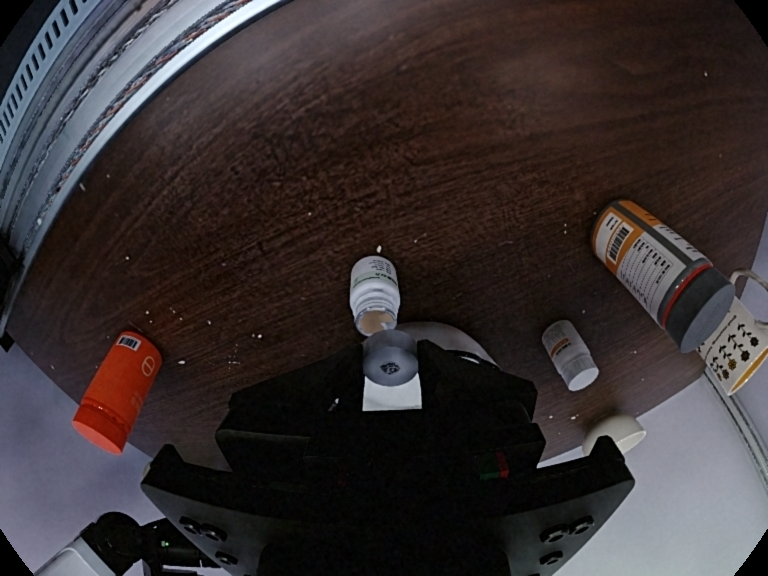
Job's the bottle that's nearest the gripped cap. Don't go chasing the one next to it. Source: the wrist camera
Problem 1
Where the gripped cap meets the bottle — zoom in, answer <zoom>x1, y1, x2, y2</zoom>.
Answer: <zoom>310, 260, 450, 400</zoom>
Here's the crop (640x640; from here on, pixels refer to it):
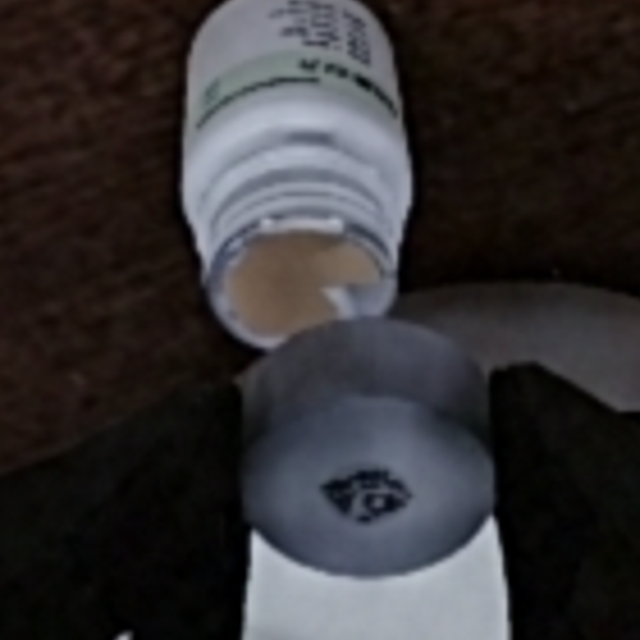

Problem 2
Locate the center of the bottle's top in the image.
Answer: x=302, y=289

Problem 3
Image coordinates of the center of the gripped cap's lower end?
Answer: x=367, y=414

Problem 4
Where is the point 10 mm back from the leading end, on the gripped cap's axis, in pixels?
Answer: x=367, y=482

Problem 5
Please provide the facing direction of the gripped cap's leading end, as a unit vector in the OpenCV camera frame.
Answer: [0.02, -0.50, 0.87]

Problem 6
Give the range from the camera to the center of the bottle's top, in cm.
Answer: 16.8 cm

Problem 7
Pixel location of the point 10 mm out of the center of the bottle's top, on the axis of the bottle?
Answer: x=305, y=350

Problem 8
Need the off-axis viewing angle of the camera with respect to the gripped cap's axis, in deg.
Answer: 41°

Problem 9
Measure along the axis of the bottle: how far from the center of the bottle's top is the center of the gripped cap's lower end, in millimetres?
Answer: 25.2 mm

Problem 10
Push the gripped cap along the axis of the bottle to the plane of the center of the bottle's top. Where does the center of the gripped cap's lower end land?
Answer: x=352, y=251

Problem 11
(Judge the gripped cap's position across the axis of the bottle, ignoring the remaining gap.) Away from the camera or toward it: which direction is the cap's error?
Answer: Toward the camera.

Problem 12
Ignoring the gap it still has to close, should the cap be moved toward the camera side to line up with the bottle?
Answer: No

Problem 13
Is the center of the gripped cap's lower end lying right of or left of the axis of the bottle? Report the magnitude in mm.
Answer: Right, 6.2 mm

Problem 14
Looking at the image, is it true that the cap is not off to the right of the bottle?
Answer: No

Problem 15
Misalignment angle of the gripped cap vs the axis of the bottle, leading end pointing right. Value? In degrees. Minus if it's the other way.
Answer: 4

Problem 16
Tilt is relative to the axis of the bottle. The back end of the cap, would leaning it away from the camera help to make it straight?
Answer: Yes

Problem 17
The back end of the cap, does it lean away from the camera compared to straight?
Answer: No
